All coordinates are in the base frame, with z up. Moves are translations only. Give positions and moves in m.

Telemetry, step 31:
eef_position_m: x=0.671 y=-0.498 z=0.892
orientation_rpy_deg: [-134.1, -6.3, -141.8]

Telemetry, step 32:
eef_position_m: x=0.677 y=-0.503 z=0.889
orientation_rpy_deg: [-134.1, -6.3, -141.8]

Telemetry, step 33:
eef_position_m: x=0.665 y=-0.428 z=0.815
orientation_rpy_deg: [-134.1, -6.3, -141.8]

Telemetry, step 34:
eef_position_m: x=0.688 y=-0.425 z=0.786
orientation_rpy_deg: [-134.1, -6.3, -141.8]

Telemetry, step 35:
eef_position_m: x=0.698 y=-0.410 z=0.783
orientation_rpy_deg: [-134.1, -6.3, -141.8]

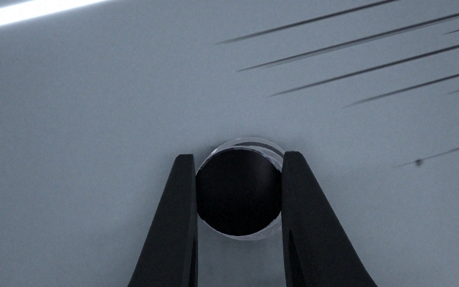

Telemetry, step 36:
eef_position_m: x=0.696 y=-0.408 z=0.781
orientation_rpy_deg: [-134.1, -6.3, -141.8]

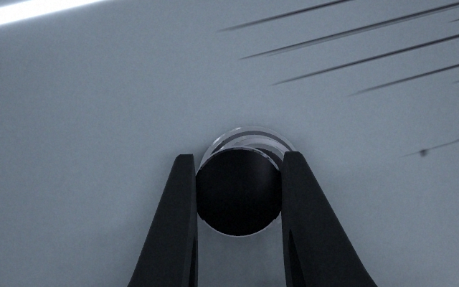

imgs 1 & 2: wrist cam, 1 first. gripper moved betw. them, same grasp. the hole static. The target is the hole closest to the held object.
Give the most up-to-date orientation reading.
[-134.1, -6.3, -141.8]
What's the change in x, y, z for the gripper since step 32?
x=0.019 y=0.095 z=-0.108
